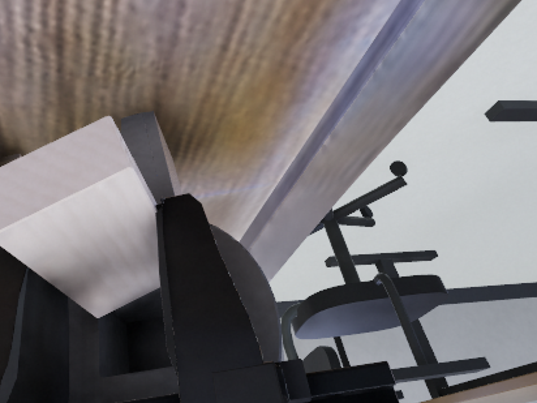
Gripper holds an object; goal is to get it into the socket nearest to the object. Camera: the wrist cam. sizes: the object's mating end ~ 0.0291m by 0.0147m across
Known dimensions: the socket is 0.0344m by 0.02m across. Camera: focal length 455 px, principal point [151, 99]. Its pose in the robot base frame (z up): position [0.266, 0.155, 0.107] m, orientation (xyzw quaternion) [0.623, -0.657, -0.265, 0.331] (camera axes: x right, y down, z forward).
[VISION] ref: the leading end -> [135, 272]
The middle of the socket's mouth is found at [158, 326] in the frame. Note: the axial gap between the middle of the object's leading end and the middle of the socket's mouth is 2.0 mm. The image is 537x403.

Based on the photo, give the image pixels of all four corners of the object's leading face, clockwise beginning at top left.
[83, 271], [169, 228], [190, 272], [97, 319]

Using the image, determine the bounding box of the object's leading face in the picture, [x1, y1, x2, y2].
[83, 228, 190, 319]

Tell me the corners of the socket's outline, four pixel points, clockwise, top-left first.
[97, 299], [213, 277], [228, 357], [99, 378]

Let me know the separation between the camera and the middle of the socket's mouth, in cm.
13.9 cm

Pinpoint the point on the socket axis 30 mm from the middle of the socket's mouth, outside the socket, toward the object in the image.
[127, 295]

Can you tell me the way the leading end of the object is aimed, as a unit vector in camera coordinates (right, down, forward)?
[0.24, 0.61, 0.76]

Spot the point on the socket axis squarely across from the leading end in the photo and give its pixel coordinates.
[156, 324]

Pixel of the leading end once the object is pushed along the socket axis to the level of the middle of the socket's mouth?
[137, 274]

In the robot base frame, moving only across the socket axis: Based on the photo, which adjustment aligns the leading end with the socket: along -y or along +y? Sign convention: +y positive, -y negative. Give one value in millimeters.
-4.6

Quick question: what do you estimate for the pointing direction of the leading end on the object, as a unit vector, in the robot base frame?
[-0.97, -0.23, 0.01]

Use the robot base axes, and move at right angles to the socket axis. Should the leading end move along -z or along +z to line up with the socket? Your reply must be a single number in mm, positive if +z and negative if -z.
14.9

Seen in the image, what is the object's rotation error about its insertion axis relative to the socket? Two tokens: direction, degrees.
anticlockwise 16

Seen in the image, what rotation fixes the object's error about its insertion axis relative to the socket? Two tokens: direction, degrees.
clockwise 16

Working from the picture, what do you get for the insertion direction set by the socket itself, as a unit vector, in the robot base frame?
[-0.97, -0.24, 0.00]

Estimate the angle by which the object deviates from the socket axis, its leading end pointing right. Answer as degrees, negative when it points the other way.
0

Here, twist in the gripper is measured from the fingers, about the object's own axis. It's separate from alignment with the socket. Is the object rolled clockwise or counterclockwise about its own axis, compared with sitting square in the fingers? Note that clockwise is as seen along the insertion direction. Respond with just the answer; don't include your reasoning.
Counterclockwise

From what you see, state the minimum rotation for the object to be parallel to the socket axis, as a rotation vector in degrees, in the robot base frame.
[0, 0, 0]

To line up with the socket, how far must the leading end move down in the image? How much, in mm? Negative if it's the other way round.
14.3

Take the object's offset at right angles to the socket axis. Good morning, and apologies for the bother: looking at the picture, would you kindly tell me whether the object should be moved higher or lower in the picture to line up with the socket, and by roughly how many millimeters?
Lower, by 14.3 mm

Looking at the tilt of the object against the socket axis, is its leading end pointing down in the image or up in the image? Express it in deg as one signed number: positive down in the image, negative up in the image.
0

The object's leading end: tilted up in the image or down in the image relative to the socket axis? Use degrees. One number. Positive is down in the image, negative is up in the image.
0

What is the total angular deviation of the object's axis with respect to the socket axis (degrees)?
0
